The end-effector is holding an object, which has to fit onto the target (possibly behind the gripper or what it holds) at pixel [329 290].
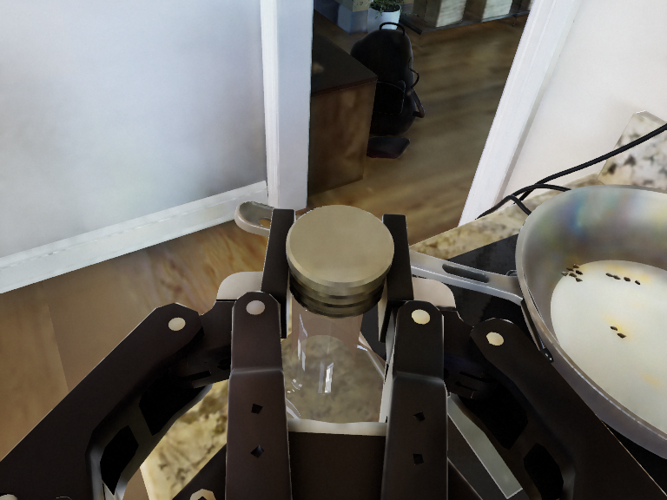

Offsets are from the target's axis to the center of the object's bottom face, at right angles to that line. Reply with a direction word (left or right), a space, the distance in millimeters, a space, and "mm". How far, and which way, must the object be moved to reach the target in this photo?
left 2 mm
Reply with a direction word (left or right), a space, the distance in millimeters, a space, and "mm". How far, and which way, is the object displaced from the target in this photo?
right 2 mm
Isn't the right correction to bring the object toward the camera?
No
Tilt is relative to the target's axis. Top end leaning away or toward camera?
toward
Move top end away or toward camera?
away
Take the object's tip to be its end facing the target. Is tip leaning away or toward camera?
away
